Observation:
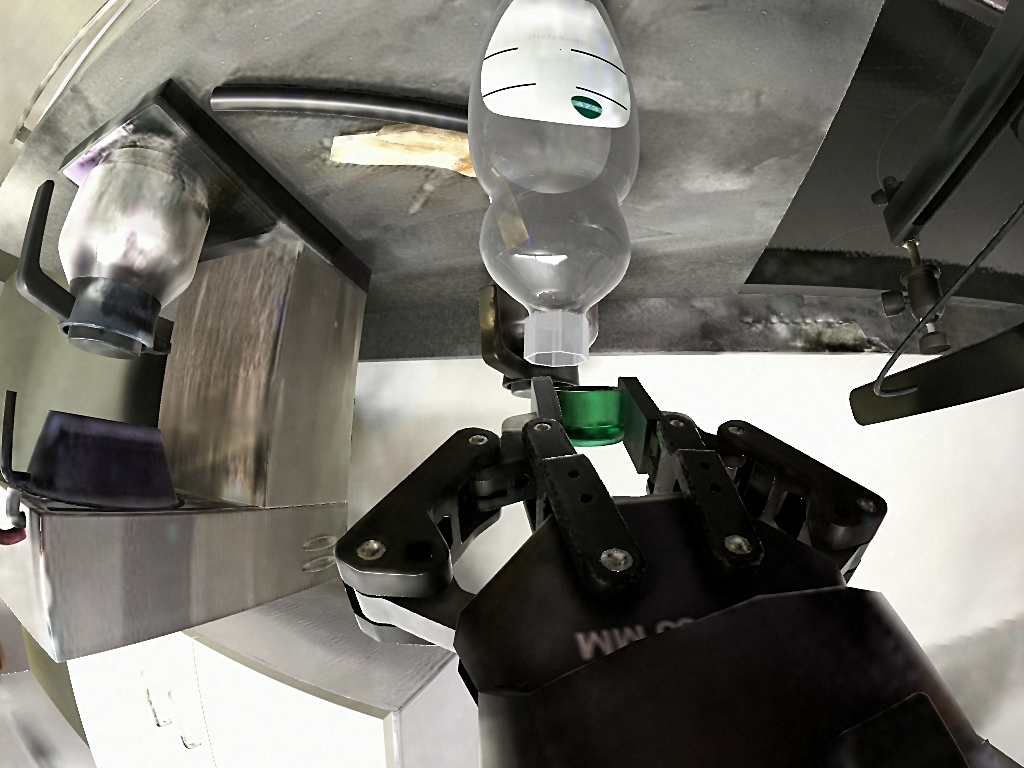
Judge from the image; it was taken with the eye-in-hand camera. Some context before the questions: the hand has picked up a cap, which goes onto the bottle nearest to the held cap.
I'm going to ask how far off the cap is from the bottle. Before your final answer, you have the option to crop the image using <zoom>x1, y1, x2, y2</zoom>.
<zoom>490, 270, 730, 510</zoom>
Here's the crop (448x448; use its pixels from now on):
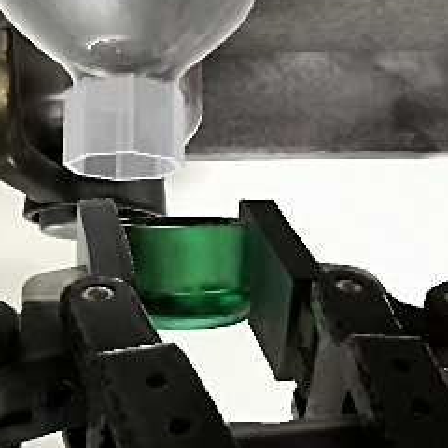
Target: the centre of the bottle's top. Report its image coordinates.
(124, 167)
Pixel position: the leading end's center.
(179, 220)
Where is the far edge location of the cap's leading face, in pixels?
(176, 216)
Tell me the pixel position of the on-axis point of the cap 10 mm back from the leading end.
(179, 269)
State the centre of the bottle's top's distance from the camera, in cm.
17.2 cm
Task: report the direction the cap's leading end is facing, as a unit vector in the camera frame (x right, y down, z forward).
[-0.02, -1.00, -0.05]
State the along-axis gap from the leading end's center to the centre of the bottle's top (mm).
11.2
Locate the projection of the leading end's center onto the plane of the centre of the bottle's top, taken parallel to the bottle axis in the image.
(179, 167)
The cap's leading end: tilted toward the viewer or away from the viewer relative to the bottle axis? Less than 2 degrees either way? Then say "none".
toward
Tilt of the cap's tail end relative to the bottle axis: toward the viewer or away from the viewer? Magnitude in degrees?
14.3 degrees away
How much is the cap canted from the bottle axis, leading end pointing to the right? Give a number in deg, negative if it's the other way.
-1.3
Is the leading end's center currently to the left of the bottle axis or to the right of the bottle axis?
right
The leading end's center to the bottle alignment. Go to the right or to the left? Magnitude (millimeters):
11.5 mm left
